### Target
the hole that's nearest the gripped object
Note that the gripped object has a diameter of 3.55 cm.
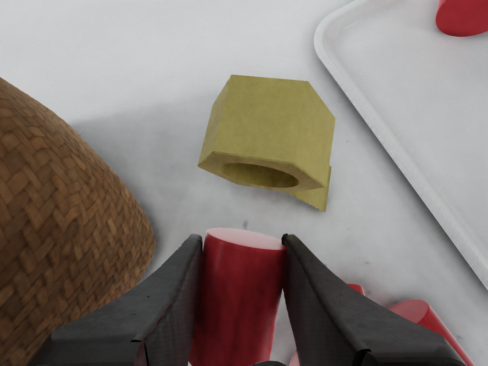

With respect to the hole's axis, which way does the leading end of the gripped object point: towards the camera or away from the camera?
towards
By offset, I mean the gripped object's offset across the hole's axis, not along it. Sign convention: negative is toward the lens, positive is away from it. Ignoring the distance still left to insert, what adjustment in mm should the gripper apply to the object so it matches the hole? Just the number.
7.0
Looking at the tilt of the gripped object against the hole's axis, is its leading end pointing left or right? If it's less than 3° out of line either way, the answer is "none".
none
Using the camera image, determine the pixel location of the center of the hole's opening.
(258, 176)
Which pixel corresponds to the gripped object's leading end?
(248, 237)
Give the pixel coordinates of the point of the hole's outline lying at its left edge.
(219, 169)
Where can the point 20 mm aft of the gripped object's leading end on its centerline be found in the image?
(239, 283)
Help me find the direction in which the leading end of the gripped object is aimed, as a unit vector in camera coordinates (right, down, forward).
[0.18, -0.98, 0.01]
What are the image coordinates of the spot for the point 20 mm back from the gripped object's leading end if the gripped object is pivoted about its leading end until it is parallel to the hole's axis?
(238, 286)
